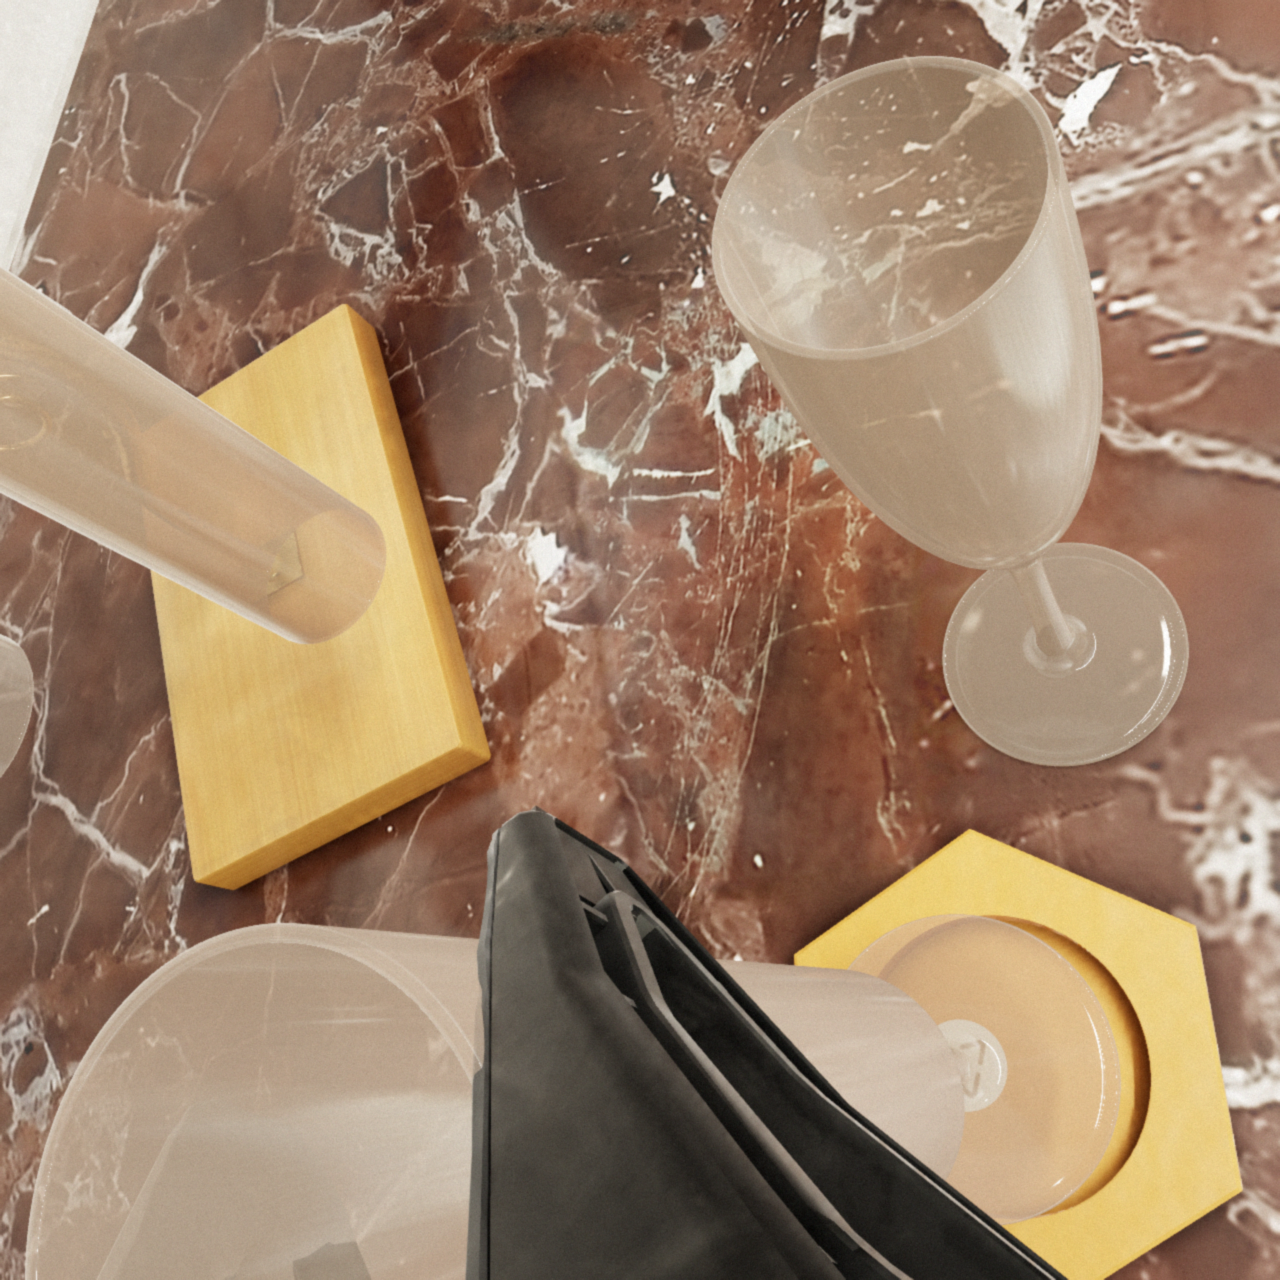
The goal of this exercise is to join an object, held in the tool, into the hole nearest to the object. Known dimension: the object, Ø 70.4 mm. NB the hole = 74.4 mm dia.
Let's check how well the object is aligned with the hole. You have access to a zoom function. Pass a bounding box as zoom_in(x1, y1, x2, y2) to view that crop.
zoom_in(630, 720, 1190, 1280)
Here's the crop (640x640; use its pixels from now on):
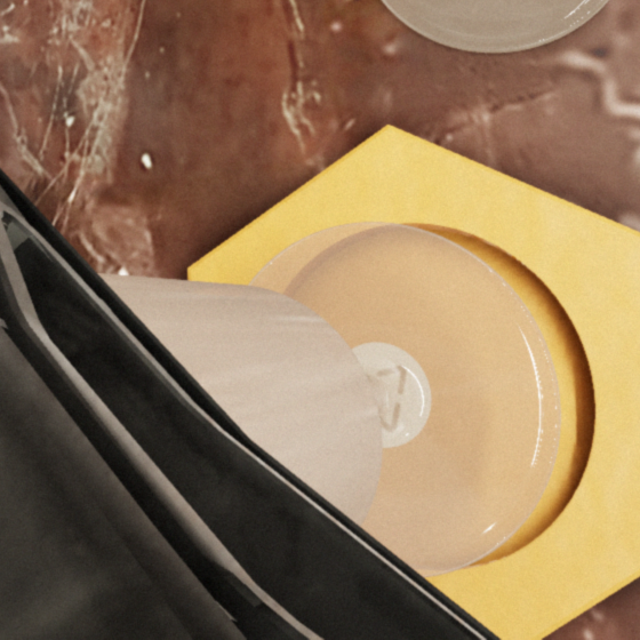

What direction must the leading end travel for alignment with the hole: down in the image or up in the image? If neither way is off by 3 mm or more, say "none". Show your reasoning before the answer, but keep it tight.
Leading end at (381, 393), hole at (418, 389)
Gap along the axis ≈ 28.7 mm
Pushed straight in, it lands at (406, 398)
Its miss has a component of 8.3 px down in the image
Scale that way ≈ 4.68 px/mm
Offset = 8.3 / 4.68 = 1.8 mm
Answer: none

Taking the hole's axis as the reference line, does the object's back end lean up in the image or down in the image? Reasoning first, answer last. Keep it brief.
Leading end at (381, 393)
50 mm back along its center line: (326, 408)
If it were straight, that would be at (326, 384)
The difference has a component of 23.8 px down in the image
At about 5.91 px/mm, that's 23.8 / 5.91 = 4.0 mm
Its back end leans asin(4.0 / 50) = 5° that way, so its leading end points up in the image
Answer: Down

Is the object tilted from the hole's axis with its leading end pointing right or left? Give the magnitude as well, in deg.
1 deg right
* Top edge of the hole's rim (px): (402, 223)
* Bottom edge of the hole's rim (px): (435, 570)
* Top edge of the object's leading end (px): (363, 222)
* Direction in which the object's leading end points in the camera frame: [0.43, 0.25, 0.87]
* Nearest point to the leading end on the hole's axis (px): (394, 384)
